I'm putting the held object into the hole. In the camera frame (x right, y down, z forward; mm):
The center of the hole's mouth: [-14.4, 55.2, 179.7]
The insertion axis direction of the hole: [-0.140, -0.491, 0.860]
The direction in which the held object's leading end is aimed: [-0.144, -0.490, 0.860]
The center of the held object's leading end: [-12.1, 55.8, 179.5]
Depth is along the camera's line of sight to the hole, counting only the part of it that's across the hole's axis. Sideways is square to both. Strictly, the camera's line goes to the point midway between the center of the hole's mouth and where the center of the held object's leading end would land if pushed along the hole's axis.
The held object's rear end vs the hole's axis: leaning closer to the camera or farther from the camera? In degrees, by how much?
0 degrees

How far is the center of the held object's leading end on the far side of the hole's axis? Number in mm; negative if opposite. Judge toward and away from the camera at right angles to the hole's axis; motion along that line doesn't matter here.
1

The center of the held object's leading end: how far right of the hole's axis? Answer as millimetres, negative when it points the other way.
2
